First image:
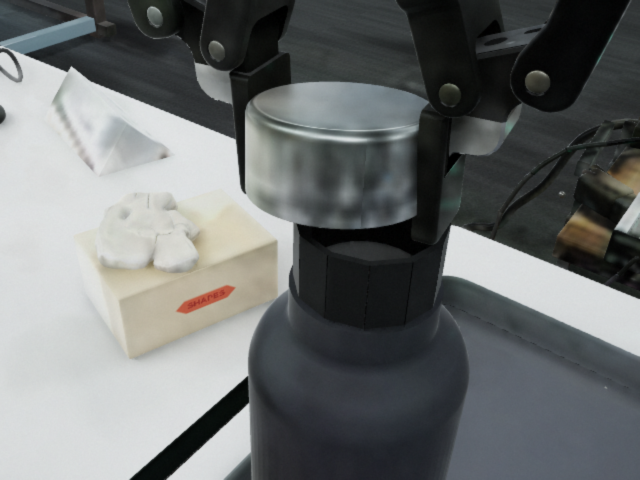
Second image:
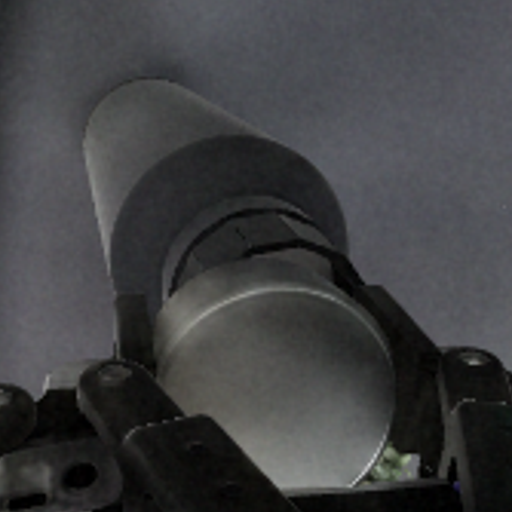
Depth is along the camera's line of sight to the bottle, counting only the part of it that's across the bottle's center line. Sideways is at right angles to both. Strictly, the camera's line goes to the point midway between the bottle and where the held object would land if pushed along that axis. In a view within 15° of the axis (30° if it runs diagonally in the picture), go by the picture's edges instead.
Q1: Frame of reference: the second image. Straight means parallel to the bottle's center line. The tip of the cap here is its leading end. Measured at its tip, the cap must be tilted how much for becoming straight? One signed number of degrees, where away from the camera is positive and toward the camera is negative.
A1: -9.4°
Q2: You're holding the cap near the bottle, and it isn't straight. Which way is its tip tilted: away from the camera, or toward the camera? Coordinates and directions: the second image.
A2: away
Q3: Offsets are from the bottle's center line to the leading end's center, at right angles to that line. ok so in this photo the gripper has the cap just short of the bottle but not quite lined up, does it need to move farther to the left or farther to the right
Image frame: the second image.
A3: farther to the right
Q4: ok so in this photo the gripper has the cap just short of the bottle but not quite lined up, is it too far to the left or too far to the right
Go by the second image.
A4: too far to the left
